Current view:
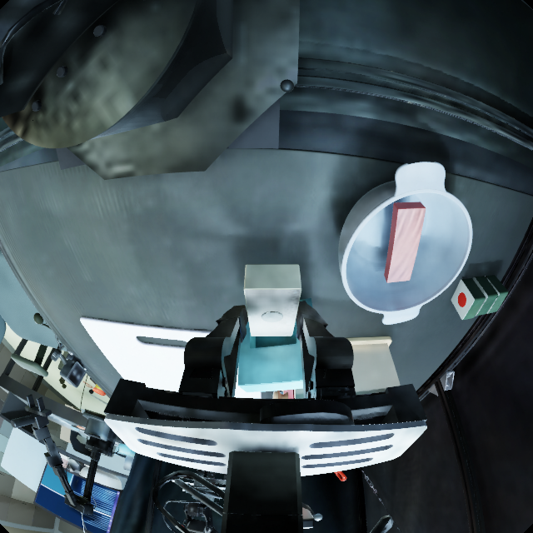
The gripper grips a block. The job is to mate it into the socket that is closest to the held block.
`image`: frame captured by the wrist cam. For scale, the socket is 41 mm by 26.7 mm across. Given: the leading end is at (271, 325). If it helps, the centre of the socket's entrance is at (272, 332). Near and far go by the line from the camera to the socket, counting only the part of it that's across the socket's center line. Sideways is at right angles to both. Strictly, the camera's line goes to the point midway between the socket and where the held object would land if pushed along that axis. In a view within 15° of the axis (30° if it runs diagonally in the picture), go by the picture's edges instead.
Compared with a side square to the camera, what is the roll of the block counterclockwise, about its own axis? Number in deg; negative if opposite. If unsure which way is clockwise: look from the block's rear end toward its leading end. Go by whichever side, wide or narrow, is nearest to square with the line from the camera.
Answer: +2.1
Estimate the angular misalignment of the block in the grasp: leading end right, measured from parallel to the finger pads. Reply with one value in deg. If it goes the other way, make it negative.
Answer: -0.1
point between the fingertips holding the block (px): (271, 307)
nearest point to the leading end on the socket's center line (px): (271, 329)
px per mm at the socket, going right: 1.1
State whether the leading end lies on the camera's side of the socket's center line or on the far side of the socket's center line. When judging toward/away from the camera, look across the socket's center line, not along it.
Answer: far side
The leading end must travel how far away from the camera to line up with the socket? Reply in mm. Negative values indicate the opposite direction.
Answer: -3.0
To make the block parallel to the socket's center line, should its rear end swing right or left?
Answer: left
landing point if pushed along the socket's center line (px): (273, 329)
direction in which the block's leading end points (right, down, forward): [0.00, 0.65, 0.76]
